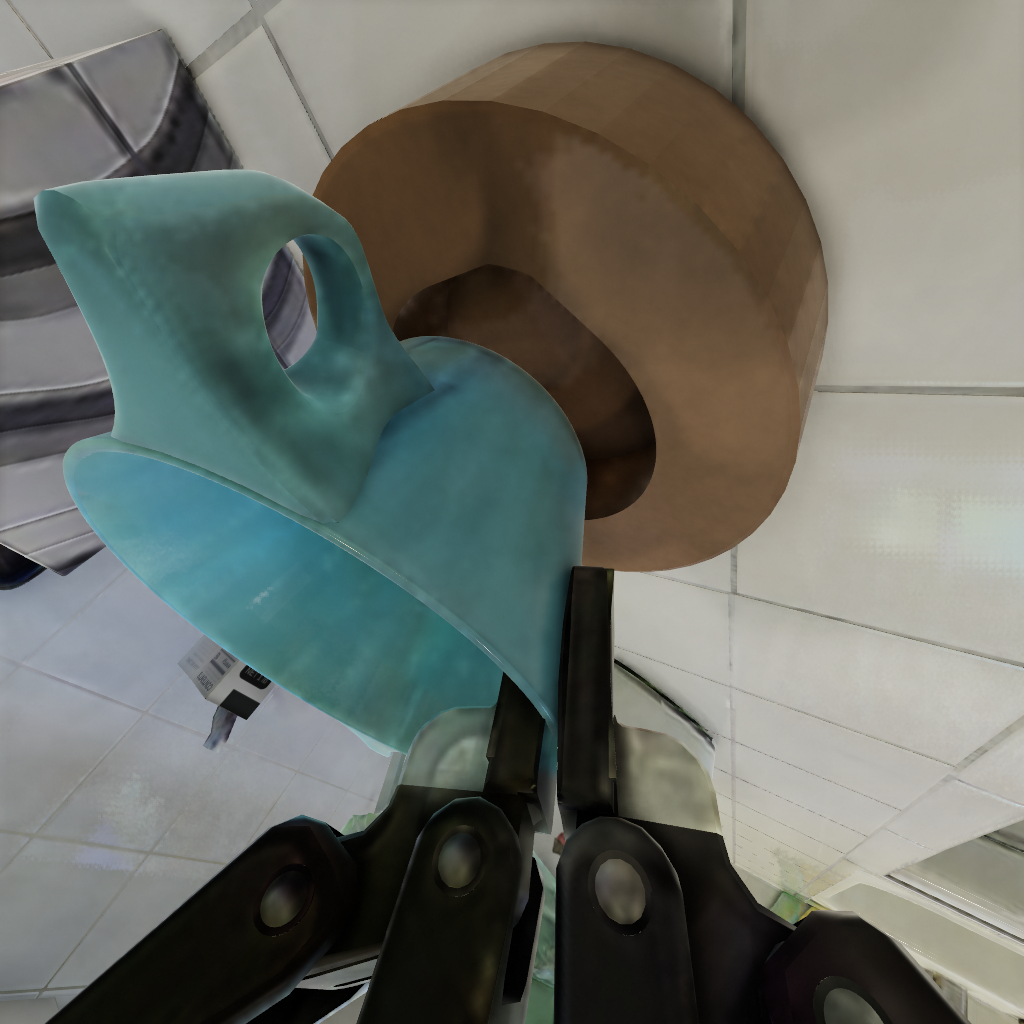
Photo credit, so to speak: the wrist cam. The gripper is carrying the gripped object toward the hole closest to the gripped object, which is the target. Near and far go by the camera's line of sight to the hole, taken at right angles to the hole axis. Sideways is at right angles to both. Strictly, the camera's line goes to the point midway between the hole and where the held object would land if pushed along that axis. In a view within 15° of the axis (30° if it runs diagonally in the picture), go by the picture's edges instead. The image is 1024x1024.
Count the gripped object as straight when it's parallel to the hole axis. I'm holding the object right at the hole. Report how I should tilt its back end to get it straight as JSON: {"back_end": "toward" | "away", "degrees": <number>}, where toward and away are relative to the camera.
{"back_end": "away", "degrees": 11.0}
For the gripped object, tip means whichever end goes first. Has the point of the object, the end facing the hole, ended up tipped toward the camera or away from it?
Away from it
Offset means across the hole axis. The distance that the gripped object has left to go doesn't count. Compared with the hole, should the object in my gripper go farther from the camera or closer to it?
It should go closer to the camera.
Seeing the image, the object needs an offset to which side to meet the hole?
The right
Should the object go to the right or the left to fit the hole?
It should go to the right.
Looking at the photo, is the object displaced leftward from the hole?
Yes
